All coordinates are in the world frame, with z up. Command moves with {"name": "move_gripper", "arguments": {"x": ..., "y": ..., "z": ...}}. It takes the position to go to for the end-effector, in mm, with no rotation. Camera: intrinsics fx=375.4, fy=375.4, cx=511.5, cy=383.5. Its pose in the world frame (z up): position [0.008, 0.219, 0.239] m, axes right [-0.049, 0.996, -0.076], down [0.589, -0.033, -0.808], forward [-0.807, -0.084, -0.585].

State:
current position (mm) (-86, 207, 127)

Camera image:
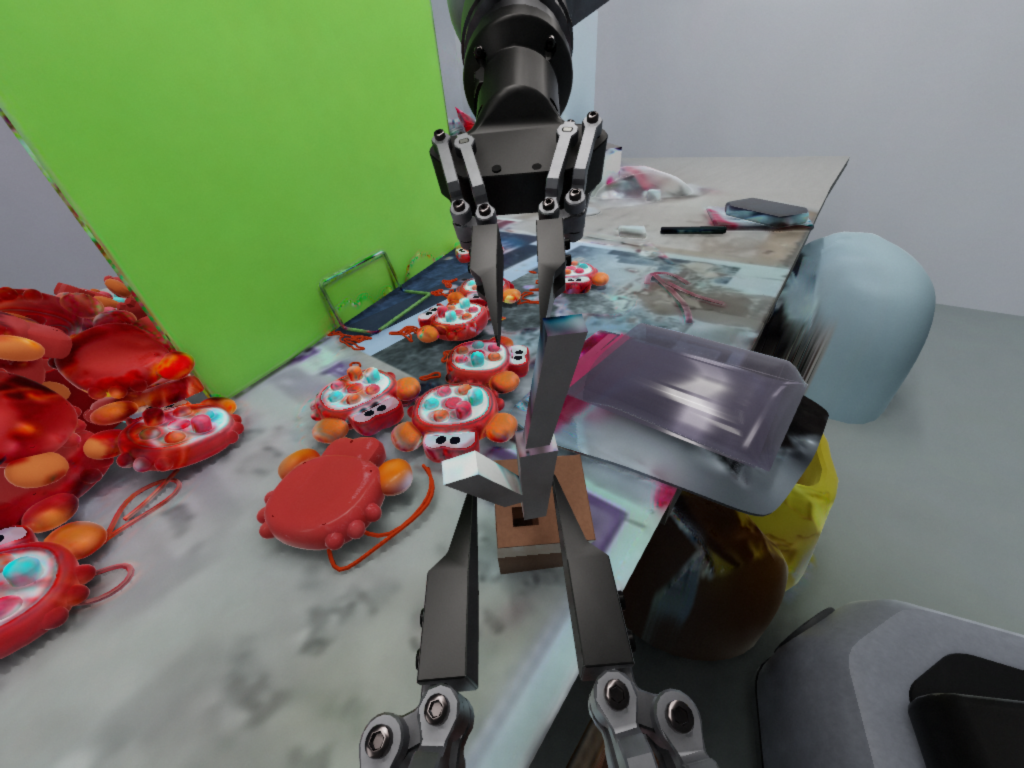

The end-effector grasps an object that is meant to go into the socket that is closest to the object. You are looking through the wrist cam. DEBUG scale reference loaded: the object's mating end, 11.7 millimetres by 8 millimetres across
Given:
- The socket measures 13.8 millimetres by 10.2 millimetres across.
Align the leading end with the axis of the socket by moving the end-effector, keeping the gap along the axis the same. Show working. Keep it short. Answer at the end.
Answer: Now at (-86, 207, 127)
Move by (0, -3, 1)
x: -86 + 0 = -86
y: 207 - 3 = 204
z: 127 + 1 = 128
Answer: {"name": "move_gripper", "arguments": {"x": -86, "y": 204, "z": 128}}
